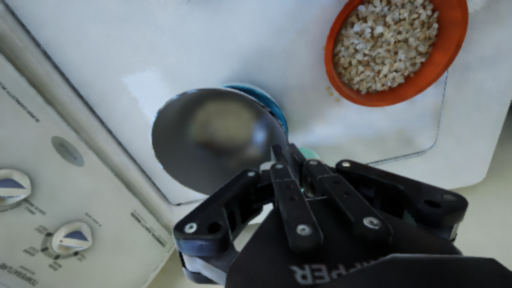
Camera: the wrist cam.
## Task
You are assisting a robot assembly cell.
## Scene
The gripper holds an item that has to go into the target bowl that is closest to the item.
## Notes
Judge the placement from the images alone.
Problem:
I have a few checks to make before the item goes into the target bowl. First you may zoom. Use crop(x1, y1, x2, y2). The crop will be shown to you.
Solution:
crop(130, 40, 320, 230)
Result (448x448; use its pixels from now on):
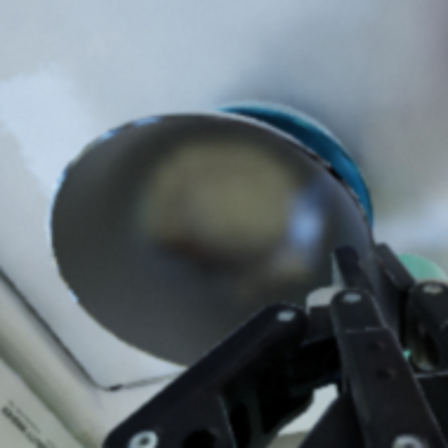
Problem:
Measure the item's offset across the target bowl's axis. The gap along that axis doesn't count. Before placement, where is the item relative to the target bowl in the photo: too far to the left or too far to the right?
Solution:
It's too far to the left.
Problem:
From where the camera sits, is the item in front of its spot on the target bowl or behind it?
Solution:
in front
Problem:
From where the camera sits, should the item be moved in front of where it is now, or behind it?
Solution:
behind
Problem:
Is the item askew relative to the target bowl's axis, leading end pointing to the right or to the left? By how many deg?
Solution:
2° left
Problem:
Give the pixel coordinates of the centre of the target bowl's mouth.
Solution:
(255, 222)
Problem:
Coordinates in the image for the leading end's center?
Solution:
(229, 204)
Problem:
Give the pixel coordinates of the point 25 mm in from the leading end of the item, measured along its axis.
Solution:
(220, 233)
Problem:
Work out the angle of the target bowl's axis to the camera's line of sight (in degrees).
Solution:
31
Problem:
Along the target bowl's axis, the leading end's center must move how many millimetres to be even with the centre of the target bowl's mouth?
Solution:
4.2 mm
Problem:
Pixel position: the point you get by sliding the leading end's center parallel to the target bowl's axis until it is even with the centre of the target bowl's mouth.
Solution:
(230, 200)
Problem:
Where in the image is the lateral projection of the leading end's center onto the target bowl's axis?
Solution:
(254, 227)
